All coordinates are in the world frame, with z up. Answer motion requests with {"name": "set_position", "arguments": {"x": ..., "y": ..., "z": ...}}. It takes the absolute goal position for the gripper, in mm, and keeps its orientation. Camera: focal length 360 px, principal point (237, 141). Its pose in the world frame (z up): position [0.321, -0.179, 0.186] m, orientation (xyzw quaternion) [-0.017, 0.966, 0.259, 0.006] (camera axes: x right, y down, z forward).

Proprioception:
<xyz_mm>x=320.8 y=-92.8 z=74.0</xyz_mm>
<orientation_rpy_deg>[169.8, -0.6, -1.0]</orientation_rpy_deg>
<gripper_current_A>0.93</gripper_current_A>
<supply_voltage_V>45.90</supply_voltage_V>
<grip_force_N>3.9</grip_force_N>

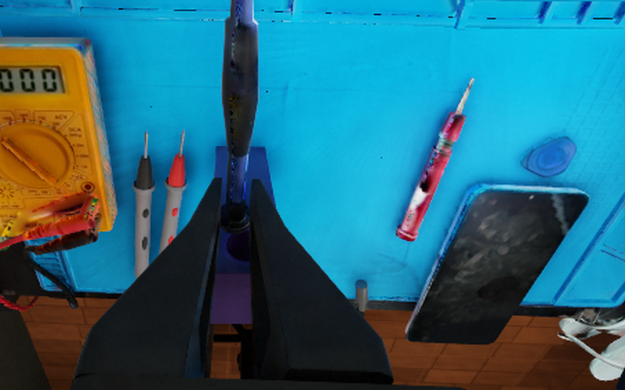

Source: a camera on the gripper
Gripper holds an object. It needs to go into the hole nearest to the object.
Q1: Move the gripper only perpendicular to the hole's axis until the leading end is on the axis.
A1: {"name": "set_position", "arguments": {"x": 315.8, "y": -92.8, "z": 75.7}}
